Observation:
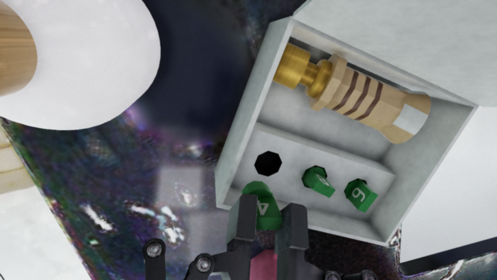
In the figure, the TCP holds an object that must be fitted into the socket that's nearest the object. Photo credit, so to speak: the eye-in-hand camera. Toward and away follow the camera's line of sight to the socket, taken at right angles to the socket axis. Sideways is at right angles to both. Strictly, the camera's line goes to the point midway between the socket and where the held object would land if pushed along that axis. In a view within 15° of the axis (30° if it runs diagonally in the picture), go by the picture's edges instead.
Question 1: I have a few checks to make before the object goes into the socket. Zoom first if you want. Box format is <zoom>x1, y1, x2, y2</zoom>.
<zoom>190, 130, 310, 250</zoom>
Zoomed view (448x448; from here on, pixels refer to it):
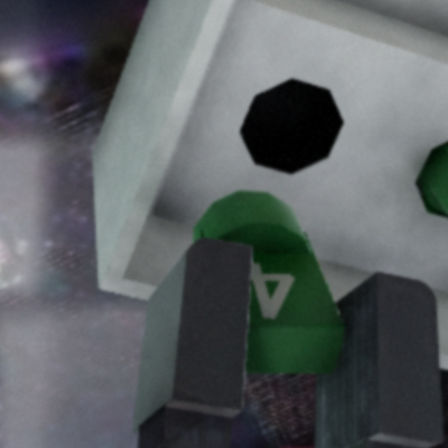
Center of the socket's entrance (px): x=292, y=127
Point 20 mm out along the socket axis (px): x=319, y=182
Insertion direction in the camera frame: [-0.15, -0.35, 0.92]
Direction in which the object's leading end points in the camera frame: [-0.13, -0.33, 0.93]
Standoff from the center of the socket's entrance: 32 mm
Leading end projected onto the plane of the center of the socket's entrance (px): x=214, y=135
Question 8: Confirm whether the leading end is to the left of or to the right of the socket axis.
Left
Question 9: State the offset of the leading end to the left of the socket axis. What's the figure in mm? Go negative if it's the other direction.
14
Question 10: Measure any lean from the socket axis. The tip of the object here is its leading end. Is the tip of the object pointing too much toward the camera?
No
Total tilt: 2°
